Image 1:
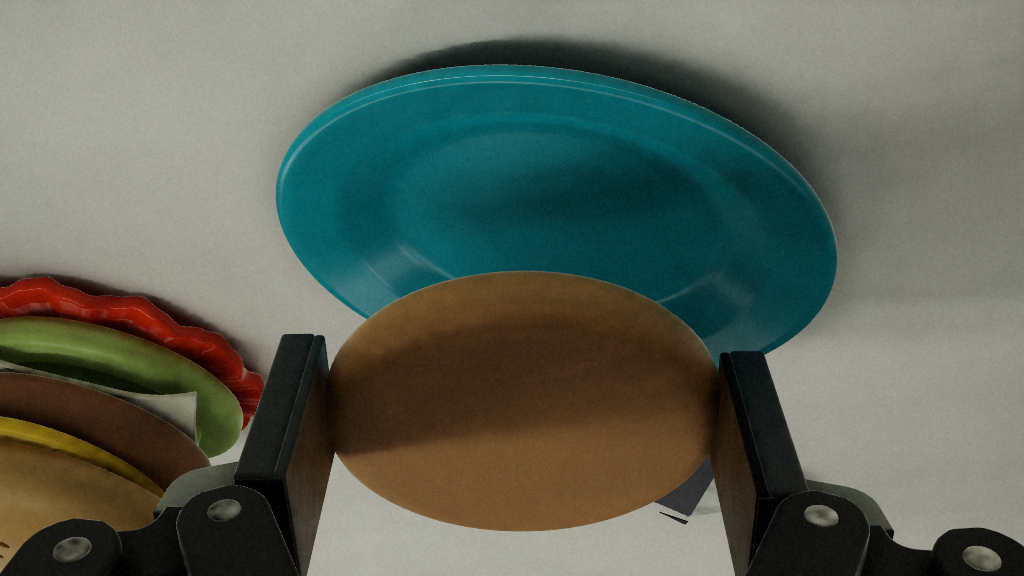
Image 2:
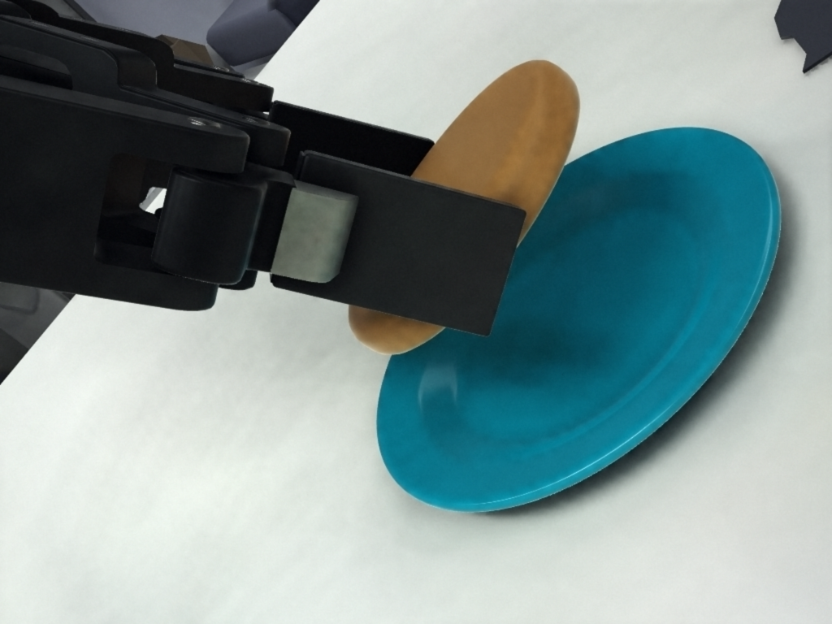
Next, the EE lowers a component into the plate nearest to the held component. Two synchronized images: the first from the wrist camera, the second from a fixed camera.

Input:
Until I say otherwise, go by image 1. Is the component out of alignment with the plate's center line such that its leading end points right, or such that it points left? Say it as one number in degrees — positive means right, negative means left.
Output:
-8
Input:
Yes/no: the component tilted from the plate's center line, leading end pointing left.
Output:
Yes
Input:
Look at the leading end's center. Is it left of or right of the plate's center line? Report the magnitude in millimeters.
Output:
Left, 0.4 mm
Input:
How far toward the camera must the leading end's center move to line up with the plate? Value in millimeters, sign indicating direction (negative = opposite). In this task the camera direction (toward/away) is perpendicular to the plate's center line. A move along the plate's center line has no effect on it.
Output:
0.1
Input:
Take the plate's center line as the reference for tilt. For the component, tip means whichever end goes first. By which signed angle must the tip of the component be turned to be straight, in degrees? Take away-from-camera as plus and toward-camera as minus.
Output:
-12°
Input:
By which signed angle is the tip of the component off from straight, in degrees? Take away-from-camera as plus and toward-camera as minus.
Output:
+12°
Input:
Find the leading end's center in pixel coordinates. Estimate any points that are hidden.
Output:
[522, 390]
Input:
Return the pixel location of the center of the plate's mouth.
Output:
[546, 260]
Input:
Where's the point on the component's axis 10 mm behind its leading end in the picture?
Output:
[523, 440]
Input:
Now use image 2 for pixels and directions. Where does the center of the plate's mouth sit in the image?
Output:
[554, 302]
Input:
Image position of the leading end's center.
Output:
[477, 220]
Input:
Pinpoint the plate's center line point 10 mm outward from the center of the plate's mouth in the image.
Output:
[525, 271]
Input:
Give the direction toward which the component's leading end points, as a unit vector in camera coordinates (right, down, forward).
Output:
[0.80, 0.53, 0.28]
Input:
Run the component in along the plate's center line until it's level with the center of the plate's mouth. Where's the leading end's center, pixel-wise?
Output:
[554, 302]
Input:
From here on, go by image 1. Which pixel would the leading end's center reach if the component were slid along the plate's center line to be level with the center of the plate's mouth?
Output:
[544, 260]
